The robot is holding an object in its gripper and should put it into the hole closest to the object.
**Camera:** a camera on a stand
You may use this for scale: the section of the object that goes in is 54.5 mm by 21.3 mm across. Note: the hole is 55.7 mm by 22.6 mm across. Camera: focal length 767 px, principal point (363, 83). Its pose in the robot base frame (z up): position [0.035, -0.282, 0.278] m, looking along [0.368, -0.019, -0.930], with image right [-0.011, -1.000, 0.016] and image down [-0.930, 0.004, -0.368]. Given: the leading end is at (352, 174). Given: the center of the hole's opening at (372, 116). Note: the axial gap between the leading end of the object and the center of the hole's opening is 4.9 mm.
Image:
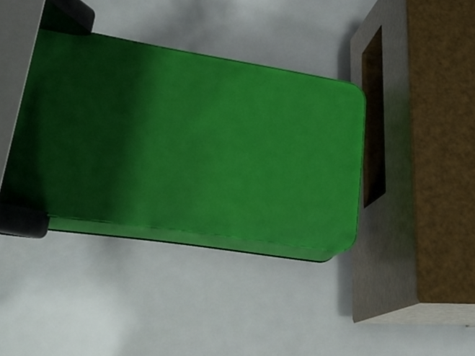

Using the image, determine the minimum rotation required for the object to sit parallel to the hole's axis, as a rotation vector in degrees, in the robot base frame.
[-1, -1, 4]

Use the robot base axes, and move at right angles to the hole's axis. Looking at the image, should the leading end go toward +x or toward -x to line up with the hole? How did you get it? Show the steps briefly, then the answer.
Move toward the bottom of the picture ≈ -19.2 mm, along [-0.95, 0.08, -0.29]
Move away from the viewer ≈ -0.9 mm, along [0.30, 0.27, -0.91]
x: -19.2 × -0.95 + -0.9 × 0.3 = 18.0 mm
Answer: +x

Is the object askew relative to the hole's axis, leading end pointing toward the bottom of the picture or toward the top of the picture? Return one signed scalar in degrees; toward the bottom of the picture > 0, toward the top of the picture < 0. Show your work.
Leading end at (352, 174)
50 mm back along its center line: (195, 150)
If it were straight, that would be at (193, 164)
The difference has a component of 13.7 px toward the top of the picture
At about 3.33 px/mm, that's 13.7 / 3.33 = 4.1 mm
Its rear end leans asin(4.1 / 50) = 5° that way, so its leading end points toward the bottom of the picture
Answer: 5

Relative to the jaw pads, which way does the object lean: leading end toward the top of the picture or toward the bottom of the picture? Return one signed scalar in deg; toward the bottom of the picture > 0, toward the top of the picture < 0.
0

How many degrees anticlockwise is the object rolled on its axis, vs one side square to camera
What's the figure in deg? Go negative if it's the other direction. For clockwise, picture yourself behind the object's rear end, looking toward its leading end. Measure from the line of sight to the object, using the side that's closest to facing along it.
17

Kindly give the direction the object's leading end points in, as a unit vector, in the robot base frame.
[-0.08, -0.95, -0.30]

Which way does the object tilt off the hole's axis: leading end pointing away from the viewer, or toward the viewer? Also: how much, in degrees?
0 degrees

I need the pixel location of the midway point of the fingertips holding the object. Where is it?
(48, 122)

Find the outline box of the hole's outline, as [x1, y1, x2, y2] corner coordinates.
[361, 23, 385, 209]

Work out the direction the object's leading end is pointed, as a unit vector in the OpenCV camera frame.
[0.95, 0.18, 0.27]

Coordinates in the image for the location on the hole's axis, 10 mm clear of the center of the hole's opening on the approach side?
(342, 113)

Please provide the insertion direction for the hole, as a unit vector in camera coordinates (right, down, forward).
[0.96, 0.10, 0.28]

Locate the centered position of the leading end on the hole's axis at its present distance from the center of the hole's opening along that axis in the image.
(358, 115)

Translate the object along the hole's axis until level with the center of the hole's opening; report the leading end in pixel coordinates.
(367, 175)

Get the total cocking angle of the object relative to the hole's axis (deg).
5 degrees
